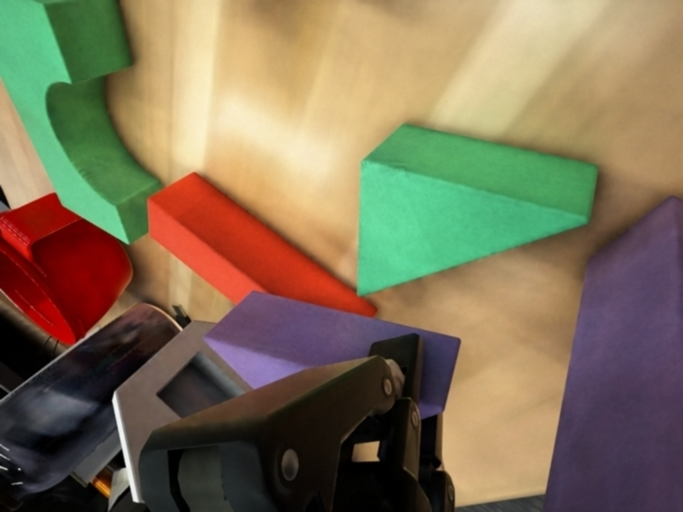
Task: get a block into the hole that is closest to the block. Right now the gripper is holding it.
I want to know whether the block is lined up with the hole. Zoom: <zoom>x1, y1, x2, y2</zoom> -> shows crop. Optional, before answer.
<zoom>50, 122, 440, 512</zoom>
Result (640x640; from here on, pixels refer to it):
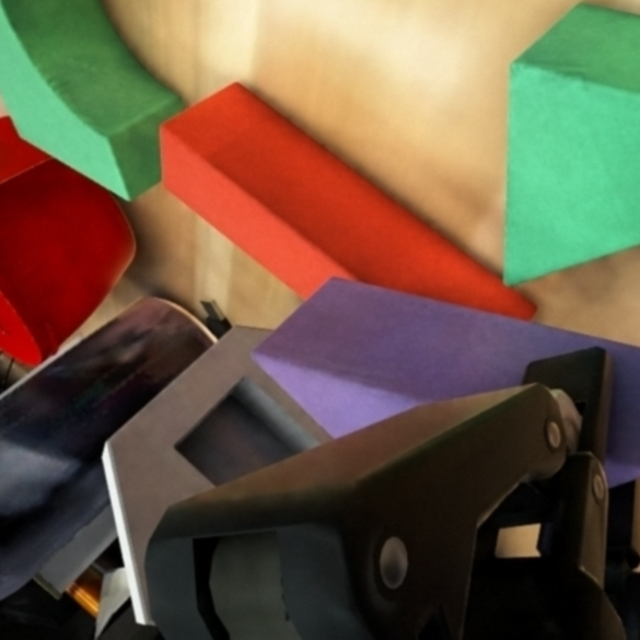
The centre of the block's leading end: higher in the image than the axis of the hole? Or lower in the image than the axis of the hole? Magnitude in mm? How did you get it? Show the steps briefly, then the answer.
Leading end at (382, 403), hole at (277, 470)
Gap along the axis ≈ 108.4 mm
Pushed straight in, it lands at (286, 463)
Its miss has a component of 7.7 px up in the image
Scale that way ≈ 2.55 px/mm
Offset = 7.7 / 2.55 = 3.0 mm
Answer: 3.0 mm higher
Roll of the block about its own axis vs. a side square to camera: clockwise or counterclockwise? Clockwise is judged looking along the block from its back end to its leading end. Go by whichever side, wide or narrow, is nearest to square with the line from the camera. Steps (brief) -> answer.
Across its leading end, its midline runs from (292, 313) to (469, 490)
Square to the camera, that would run from (319, 295) to (449, 518)
So it's rolled about 18° counterclockwise
Answer: Counterclockwise
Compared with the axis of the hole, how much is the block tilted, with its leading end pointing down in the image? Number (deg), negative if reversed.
7
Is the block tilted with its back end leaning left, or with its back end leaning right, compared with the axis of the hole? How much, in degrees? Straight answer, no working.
9 degrees right
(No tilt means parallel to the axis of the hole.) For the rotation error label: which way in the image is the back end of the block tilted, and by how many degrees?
Right, 9°
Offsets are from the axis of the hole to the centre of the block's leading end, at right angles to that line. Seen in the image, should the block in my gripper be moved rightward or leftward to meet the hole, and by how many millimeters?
Leftward, 3.5 mm
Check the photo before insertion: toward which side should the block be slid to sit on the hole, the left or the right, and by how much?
The left, 3.5 mm
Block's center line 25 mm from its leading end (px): (430, 372)
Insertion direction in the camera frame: [-0.48, 0.45, 0.75]
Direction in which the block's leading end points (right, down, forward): [-0.61, 0.51, 0.61]
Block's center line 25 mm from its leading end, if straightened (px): (416, 381)
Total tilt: 12 degrees
